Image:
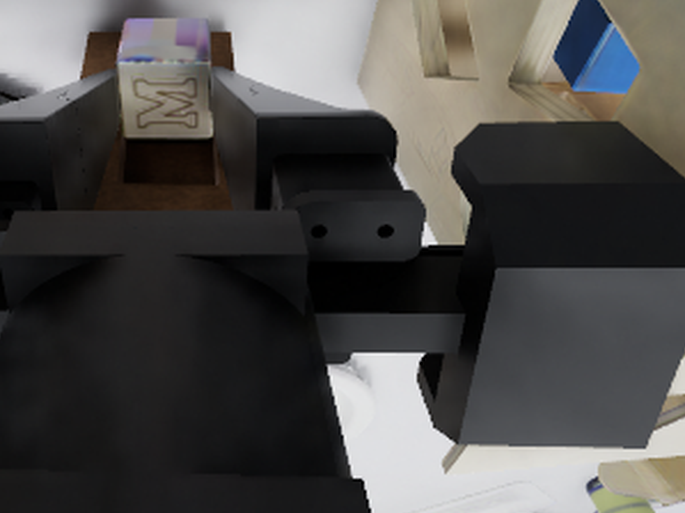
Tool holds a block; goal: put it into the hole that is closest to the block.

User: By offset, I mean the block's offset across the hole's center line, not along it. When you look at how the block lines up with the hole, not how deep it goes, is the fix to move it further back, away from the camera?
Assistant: No
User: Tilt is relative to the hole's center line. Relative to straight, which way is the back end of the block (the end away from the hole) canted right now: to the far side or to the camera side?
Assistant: Far side
